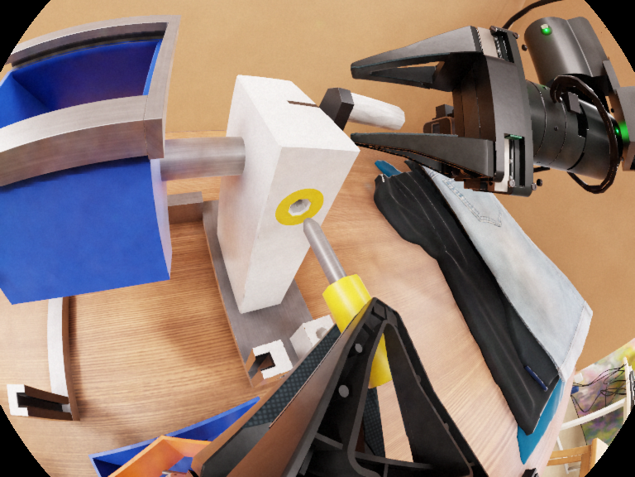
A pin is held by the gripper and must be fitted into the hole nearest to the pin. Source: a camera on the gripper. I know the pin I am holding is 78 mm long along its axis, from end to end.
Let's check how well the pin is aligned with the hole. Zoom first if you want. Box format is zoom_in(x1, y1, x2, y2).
zoom_in(260, 150, 370, 260)
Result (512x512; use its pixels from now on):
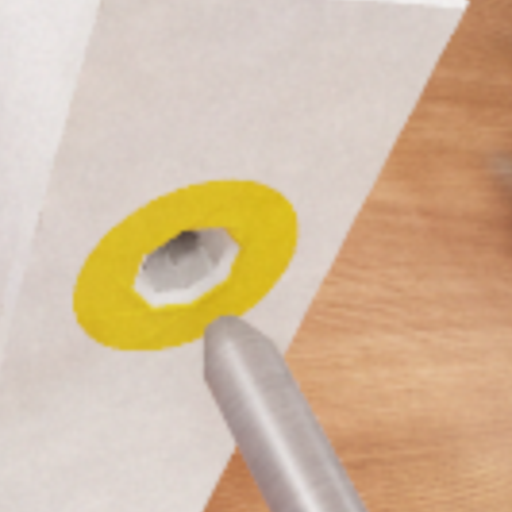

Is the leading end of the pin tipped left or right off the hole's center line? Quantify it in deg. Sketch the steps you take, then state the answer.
Leading end at (221, 326)
20 mm back along its center line: (303, 483)
If it were straight, that would be at (308, 484)
The difference has a component of 4.3 px left
At about 10.71 px/mm, that's 4.3 / 10.71 = 0.4 mm
Its tail end leans asin(0.4 / 20) = 1° that way, so its leading end points right
Answer: right, 1 degree

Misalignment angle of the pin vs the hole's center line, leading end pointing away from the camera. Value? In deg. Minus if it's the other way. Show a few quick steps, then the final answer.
If it were straight, the pin would be seen about 57° from end-on
It's seen about 55° from end-on
Its tail end leans 57 - 55 = 2° toward the camera, so its leading end points away from the camera
Answer: 2
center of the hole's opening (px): (187, 269)
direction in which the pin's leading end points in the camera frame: [-0.40, -0.77, 0.50]
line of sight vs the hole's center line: 54 degrees
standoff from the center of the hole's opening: 8.7 mm
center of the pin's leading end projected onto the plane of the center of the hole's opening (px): (188, 266)
